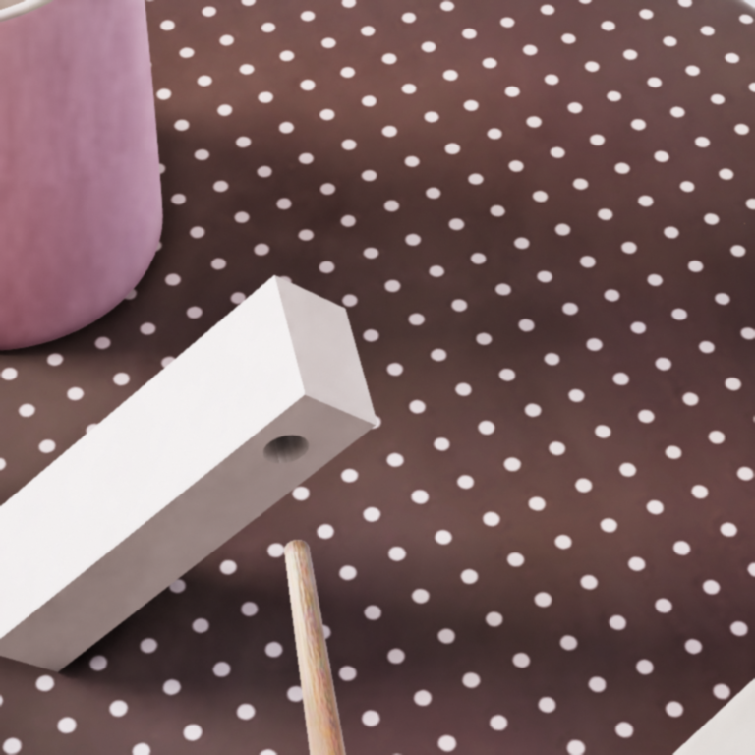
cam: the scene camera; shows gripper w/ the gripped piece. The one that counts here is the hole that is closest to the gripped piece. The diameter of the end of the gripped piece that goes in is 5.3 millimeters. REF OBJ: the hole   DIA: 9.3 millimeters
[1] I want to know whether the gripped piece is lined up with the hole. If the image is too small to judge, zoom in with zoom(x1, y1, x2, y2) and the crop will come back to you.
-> zoom(80, 340, 420, 680)
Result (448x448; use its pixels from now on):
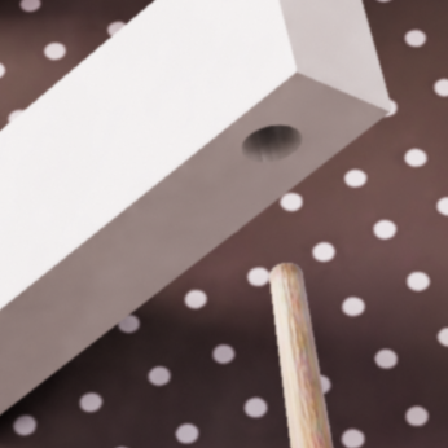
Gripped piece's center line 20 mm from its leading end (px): [301, 379]
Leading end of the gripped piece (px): [285, 272]
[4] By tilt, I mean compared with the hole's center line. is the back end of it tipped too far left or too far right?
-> left
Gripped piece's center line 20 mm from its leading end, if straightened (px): [313, 387]
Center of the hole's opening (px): [271, 143]
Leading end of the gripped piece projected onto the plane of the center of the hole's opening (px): [252, 135]
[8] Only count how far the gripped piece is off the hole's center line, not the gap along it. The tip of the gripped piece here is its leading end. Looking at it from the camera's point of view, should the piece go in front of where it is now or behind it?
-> behind
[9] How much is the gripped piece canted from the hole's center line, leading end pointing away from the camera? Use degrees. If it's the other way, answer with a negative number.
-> 8
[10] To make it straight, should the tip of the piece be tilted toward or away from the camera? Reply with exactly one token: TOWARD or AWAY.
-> TOWARD
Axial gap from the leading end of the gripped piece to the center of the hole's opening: 25 mm
